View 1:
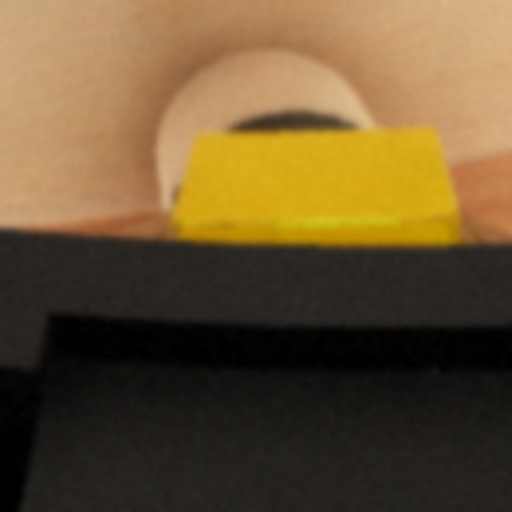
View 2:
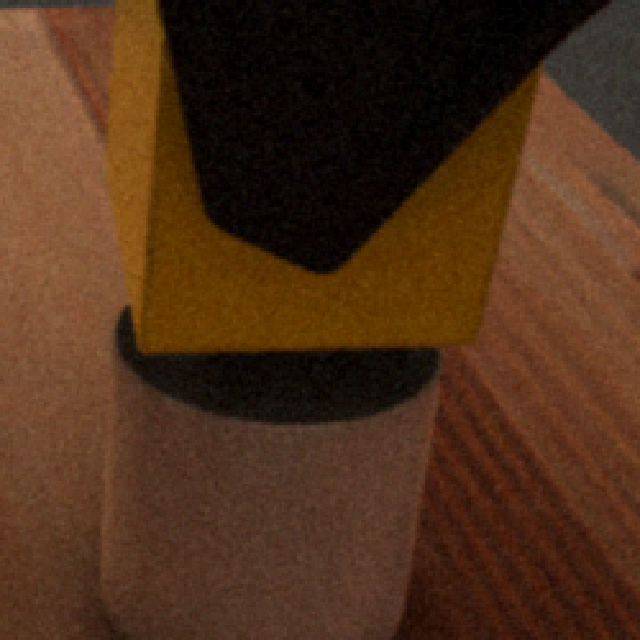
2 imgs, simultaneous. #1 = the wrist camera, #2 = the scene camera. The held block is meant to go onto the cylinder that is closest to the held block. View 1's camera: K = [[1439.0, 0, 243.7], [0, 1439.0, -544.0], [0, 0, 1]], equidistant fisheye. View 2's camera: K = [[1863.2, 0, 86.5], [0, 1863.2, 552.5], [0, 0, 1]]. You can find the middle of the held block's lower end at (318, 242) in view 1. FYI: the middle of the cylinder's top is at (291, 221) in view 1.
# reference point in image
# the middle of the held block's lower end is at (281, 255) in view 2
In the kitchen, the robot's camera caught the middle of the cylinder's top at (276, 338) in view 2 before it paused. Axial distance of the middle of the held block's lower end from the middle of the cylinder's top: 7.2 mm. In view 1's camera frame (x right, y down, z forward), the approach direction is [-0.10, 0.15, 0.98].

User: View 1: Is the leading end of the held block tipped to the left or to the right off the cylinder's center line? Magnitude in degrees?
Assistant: Right, 8 degrees

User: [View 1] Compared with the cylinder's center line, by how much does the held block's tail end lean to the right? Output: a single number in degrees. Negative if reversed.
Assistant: -8

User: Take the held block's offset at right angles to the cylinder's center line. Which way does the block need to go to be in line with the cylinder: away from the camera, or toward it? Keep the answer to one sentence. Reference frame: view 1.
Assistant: It needs to go toward the camera.

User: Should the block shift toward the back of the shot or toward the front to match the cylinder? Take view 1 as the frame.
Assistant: Toward the front
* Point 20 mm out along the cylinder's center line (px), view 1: (315, 284)
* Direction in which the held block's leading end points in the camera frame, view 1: [0.05, 0.15, 0.99]
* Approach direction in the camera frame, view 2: [-0.03, 0.81, 0.59]
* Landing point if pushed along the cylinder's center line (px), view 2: (274, 326)
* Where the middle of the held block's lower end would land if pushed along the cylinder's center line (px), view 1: (309, 221)

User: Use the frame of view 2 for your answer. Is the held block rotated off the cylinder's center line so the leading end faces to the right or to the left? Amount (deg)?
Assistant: Left, 2 degrees

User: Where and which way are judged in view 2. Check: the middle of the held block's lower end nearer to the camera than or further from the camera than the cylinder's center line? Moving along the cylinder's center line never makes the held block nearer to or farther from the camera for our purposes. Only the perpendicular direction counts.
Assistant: Further

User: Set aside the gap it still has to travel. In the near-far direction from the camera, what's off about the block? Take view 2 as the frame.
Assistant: It's too far from the camera.

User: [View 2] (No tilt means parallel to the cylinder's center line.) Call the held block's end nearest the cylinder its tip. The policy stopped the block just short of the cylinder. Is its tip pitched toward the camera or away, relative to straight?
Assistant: Its tip is pitched away from the camera.
